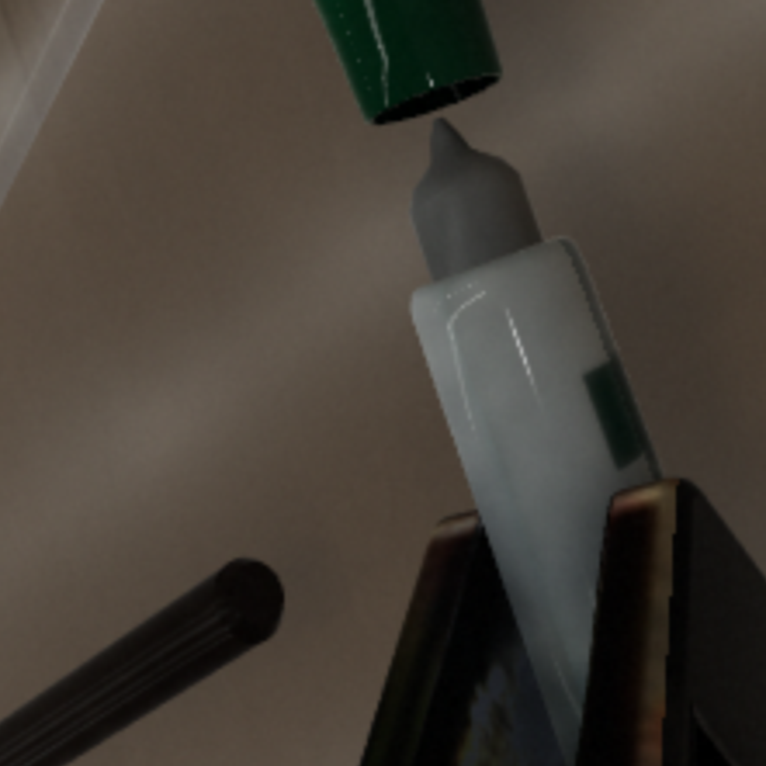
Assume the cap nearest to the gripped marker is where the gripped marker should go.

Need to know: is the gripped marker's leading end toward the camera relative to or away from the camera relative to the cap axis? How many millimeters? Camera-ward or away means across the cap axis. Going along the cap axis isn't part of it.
Hard to tell from this view: somewhere between 4.0 mm toward and 6.0 mm away. I'd look again from closer, or from another side.
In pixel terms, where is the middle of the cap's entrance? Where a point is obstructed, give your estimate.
[435, 100]
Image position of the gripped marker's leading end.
[437, 118]
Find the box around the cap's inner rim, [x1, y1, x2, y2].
[372, 75, 497, 124]
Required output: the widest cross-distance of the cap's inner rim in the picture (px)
133
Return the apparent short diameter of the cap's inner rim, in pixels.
20
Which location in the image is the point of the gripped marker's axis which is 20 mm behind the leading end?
[506, 310]
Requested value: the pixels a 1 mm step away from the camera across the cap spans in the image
1.5
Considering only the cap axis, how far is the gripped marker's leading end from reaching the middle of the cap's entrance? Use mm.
2.1 mm
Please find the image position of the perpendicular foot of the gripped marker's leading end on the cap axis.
[442, 119]
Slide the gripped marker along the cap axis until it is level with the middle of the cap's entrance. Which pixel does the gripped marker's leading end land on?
[430, 98]
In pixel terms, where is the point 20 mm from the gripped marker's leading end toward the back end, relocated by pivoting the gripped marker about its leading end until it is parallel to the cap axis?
[506, 310]
